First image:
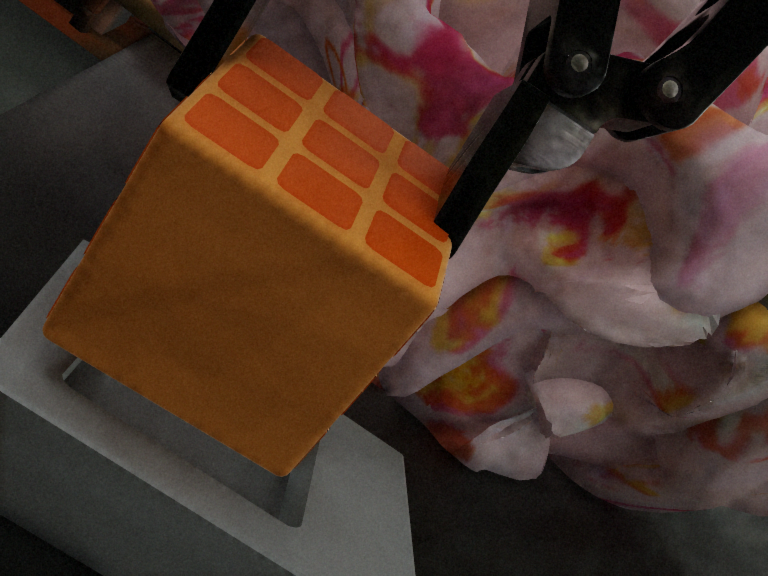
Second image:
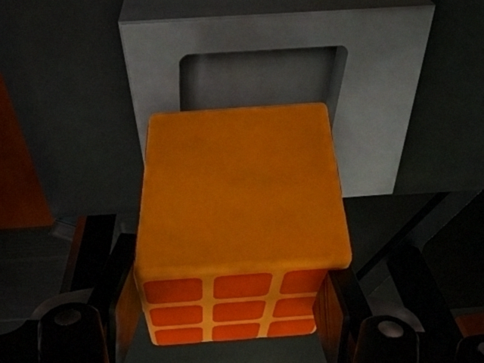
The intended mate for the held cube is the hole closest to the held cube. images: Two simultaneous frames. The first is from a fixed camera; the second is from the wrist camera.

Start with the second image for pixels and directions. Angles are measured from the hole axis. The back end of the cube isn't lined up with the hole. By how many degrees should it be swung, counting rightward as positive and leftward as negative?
+3.2°

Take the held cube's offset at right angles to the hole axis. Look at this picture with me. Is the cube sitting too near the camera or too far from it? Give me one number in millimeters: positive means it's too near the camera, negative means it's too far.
-4 mm

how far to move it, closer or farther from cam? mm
closer, 4 mm

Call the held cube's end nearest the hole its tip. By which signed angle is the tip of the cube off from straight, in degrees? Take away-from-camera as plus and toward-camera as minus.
-14.4°

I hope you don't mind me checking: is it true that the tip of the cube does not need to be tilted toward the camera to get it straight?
Yes

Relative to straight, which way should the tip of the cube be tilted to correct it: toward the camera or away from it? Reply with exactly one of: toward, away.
away

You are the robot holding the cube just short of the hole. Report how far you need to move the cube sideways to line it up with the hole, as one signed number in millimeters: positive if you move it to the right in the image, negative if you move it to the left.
+11 mm

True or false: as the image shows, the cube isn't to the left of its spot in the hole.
False

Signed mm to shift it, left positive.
-11 mm
